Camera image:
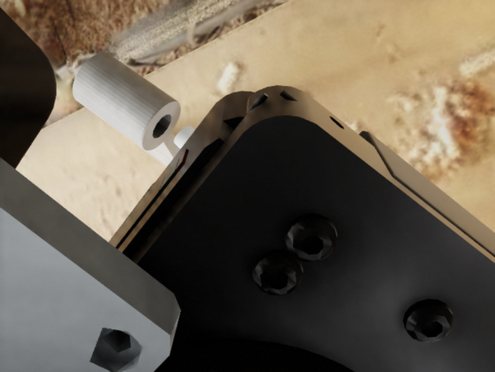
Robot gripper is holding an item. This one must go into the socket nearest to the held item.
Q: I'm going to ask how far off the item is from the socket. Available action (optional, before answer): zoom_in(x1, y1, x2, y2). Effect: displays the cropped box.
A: zoom_in(120, 60, 220, 160)
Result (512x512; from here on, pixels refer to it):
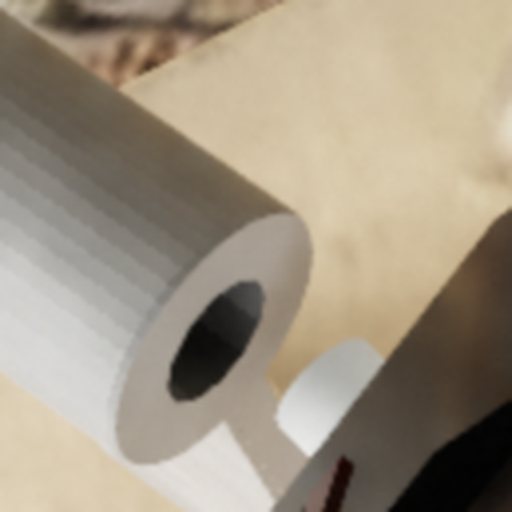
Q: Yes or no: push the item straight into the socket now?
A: No. Tilt the item's tail end 10° toward the top of the picture, pivoting on its leading end. Move the item 1.7 mm toward the bottom of the picture and 4.7 mm nearer to the camera. Then slide it straight in.
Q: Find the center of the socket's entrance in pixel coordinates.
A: (216, 341)
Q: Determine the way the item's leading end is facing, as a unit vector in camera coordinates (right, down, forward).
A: [-0.69, -0.69, 0.21]
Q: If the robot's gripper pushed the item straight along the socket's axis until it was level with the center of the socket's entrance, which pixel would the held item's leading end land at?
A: (255, 336)
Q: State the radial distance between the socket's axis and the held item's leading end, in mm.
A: 5.0
